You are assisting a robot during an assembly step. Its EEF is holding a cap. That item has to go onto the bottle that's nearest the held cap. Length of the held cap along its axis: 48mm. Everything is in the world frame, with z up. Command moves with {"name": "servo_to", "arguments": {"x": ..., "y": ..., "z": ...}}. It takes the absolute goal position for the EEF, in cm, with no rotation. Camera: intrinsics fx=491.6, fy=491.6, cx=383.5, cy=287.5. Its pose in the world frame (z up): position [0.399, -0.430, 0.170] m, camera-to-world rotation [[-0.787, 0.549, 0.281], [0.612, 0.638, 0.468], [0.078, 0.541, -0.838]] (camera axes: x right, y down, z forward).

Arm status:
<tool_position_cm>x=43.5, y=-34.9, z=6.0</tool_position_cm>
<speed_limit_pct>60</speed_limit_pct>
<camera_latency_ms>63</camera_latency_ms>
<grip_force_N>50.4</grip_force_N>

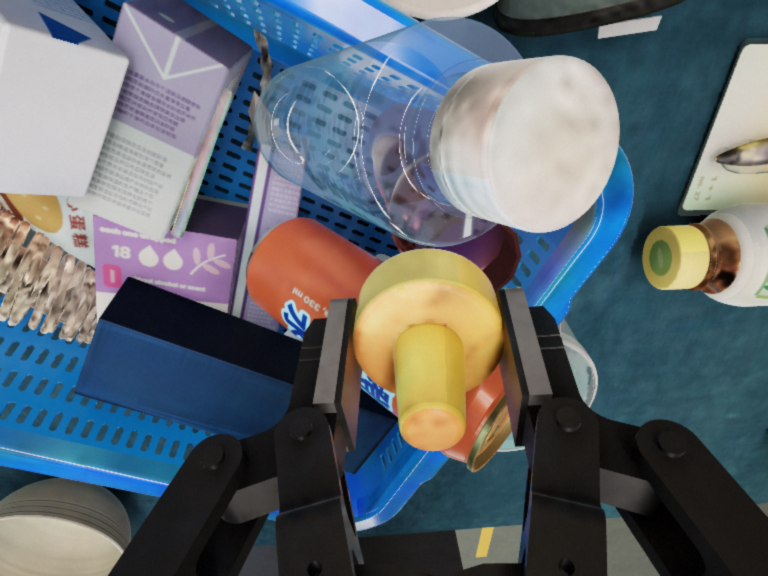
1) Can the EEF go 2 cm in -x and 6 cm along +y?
{"name": "servo_to", "arguments": {"x": 41.5, "y": -28.9, "z": 6.0}}
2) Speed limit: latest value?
60%
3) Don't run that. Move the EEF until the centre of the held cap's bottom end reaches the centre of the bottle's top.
{"name": "servo_to", "arguments": {"x": 41.9, "y": -33.6, "z": 3.3}}
